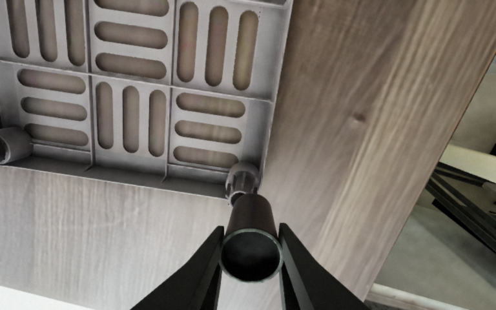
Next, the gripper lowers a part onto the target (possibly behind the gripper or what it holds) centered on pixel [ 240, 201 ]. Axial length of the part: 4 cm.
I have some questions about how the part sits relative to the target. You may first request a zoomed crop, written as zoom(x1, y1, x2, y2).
zoom(180, 170, 300, 290)
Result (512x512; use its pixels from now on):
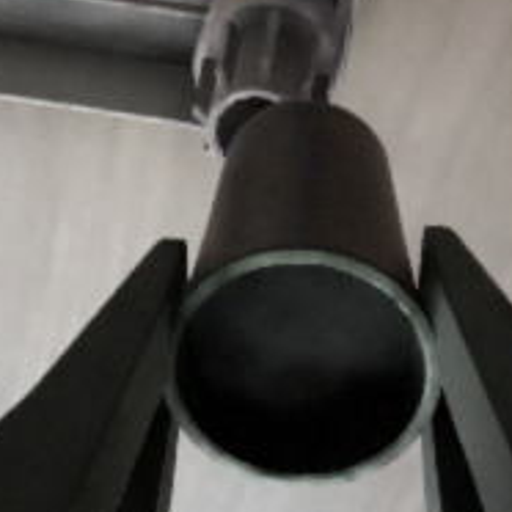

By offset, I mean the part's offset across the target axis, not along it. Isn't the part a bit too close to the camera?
No

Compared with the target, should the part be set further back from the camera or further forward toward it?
Further forward

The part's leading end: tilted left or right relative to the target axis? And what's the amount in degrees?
0.5 degrees left
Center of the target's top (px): [255, 133]
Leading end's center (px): [306, 170]
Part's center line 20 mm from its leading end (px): [304, 255]
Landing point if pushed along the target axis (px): [307, 153]
